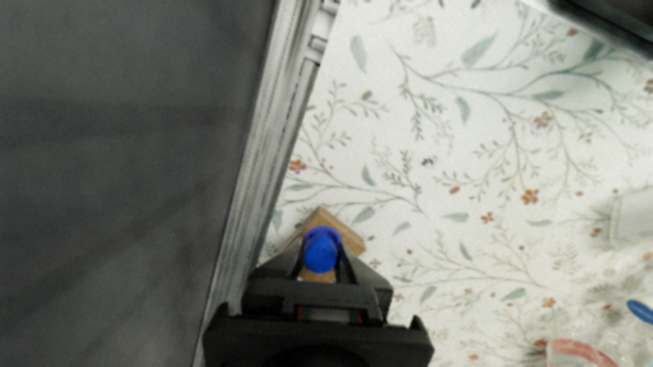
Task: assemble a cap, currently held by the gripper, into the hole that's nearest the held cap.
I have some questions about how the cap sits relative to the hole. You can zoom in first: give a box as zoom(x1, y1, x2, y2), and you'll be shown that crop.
zoom(240, 180, 370, 310)
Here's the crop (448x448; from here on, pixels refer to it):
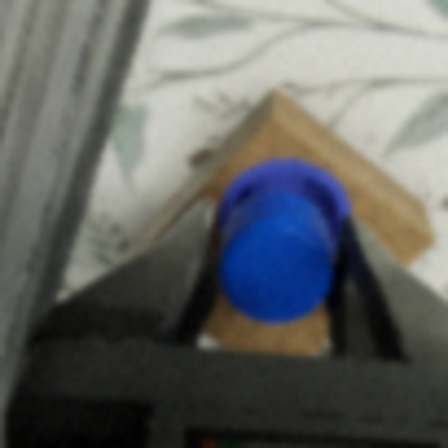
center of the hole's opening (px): (285,217)
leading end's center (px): (276,240)
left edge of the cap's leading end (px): (222,239)
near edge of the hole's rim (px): (287,170)
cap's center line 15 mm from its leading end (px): (275,271)
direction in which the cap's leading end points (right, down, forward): [-0.02, -0.20, 0.98]
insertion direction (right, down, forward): [0.00, -0.31, 0.95]
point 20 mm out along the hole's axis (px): (284,262)
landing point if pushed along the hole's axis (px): (277,216)
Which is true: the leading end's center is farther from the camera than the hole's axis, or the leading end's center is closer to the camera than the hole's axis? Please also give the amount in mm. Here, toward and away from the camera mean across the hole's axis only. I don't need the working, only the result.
closer, 0.5 mm
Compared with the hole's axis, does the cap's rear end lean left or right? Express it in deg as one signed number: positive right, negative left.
1
